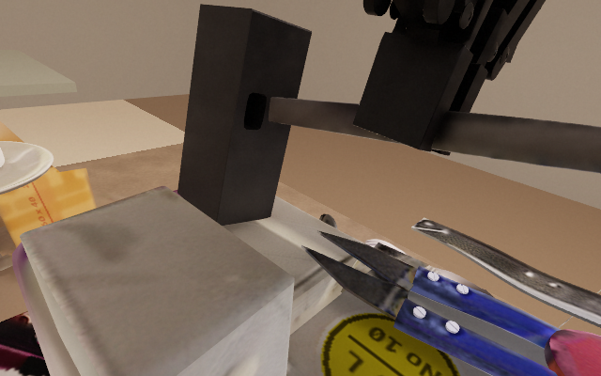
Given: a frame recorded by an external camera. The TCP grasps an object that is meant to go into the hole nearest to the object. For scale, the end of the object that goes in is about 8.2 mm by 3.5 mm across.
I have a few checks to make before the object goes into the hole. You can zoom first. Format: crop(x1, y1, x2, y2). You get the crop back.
crop(200, 40, 350, 190)
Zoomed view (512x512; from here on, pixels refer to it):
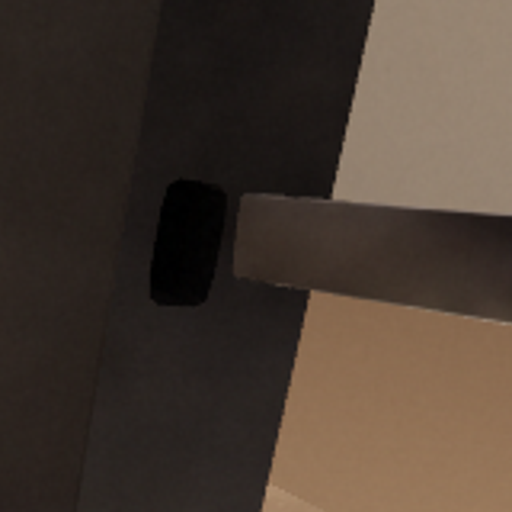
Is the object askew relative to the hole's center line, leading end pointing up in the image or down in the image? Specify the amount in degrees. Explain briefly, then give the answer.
Leading end at [245, 236]
20 mm back along its center line: [408, 257]
If it were straight, that would be at [388, 293]
The difference has a component of 40.4 px up in the image
At about 11.98 px/mm, that's 40.4 / 11.98 = 3.4 mm
Its tail end leans asin(3.4 / 20) = 10° that way, so its leading end points down in the image
=> Down, 10 degrees
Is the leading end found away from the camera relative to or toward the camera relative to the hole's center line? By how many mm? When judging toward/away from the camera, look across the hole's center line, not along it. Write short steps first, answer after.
Leading end at [245, 236], hole at [188, 245]
Gap along the axis ≈ 9.0 mm
Pushed straight in, it lands at [190, 215]
Its miss has a component of 7.6 px toward the camera
Scale that way ≈ 7.91 px/mm
Offset = 7.6 / 7.91 = 1.0 mm
=> Toward, 1.0 mm
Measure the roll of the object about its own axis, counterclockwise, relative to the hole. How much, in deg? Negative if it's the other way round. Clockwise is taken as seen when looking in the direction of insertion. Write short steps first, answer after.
Across its leading end, its midline runs from [240, 278] to [250, 193]
Matched to the hole, that would run from [241, 278] to [249, 193]
So it's rolled about 2° clockwise
=> -2
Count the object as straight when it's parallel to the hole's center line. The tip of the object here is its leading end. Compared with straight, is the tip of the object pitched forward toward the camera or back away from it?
The tip is pitched forward toward the camera.
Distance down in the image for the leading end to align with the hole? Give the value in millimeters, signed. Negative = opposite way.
2.9
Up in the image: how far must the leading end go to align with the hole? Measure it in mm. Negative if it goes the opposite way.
-2.9
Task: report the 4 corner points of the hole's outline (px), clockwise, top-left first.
[166, 176], [231, 186], [207, 308], [144, 304]
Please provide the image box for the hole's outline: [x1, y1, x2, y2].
[144, 176, 231, 308]
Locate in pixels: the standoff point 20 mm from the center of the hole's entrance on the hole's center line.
[315, 298]
